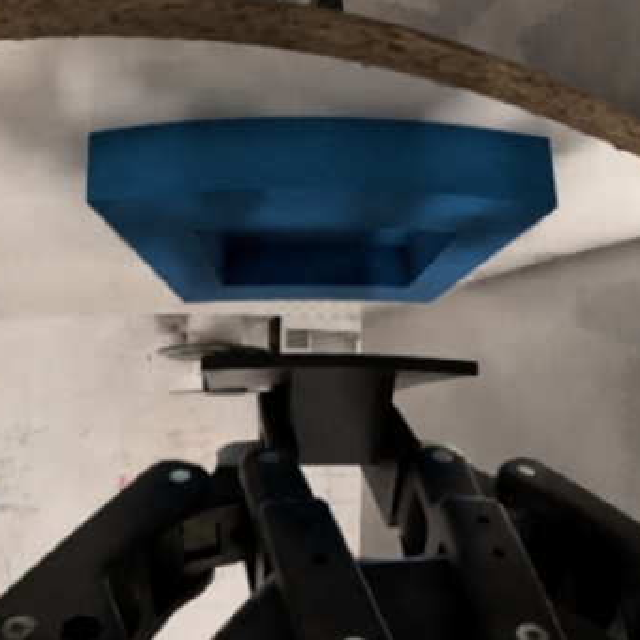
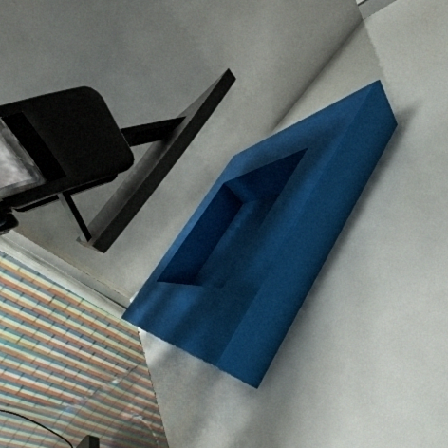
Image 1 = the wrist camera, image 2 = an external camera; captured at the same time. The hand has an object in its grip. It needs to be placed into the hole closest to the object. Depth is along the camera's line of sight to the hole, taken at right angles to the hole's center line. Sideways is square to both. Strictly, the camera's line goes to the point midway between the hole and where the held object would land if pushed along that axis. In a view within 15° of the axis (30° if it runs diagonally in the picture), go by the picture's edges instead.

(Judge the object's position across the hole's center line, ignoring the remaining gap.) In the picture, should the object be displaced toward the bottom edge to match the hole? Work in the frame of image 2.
No
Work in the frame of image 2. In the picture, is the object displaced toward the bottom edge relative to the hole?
Yes
